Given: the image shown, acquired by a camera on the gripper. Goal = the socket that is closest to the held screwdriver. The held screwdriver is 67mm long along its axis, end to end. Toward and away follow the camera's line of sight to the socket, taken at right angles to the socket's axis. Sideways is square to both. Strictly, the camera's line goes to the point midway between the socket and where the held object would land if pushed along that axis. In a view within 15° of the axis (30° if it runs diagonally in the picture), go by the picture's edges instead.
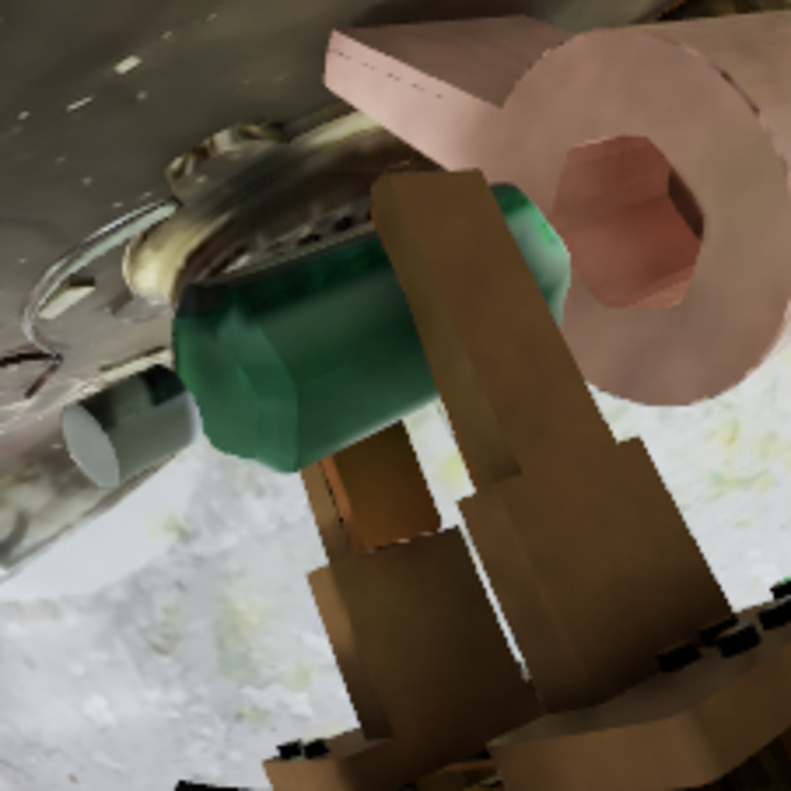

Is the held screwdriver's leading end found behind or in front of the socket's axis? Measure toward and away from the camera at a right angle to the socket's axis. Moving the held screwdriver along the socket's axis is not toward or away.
in front

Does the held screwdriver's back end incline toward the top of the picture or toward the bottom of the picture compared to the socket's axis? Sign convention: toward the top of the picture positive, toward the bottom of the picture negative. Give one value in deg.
-4.4

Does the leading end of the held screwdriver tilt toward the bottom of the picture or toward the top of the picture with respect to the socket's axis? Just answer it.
up
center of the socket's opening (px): [623, 224]
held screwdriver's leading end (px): [517, 257]
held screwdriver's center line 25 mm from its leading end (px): [383, 317]
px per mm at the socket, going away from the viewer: 4.9
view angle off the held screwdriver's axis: 45.4 degrees
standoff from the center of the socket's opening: 27.4 mm
